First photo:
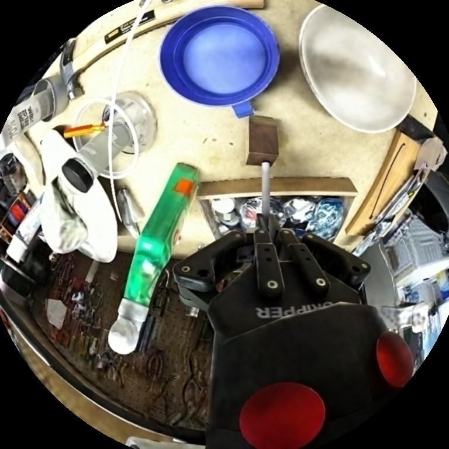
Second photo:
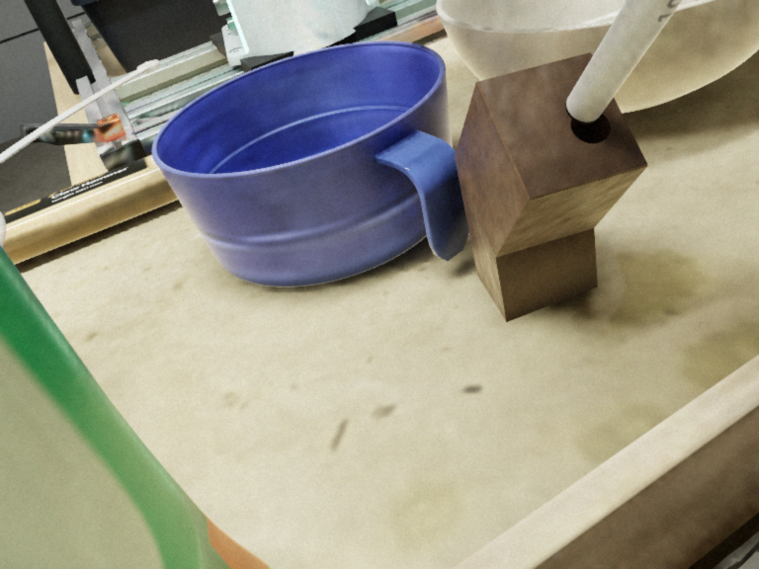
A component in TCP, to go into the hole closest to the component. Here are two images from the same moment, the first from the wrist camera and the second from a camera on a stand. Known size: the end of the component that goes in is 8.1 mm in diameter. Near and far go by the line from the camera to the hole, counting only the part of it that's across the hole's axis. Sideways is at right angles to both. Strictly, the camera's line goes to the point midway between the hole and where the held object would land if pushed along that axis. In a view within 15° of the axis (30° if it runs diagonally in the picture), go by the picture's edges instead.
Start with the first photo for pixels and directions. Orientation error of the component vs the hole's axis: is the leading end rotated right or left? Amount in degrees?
0°

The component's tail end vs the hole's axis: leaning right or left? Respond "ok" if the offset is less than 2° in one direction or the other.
ok

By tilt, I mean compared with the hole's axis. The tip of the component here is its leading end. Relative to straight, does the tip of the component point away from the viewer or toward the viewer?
toward

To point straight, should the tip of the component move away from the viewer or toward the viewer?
away

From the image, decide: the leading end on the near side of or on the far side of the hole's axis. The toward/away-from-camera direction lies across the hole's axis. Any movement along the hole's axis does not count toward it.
near side

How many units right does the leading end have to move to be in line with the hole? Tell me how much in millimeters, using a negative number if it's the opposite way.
+0.5
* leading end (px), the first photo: (265, 162)
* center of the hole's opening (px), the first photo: (266, 162)
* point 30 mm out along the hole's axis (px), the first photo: (266, 189)
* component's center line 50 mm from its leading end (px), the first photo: (265, 211)
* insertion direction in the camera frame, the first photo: [0.05, -1.00, 0.02]
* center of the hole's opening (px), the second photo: (590, 126)
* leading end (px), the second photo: (582, 109)
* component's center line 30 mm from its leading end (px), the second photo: (642, 17)
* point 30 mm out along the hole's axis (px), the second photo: (647, 35)
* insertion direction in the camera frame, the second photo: [-0.04, 0.32, 0.95]
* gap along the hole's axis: 2.1 mm
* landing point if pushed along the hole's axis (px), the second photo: (579, 114)
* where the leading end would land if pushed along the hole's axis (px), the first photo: (265, 160)
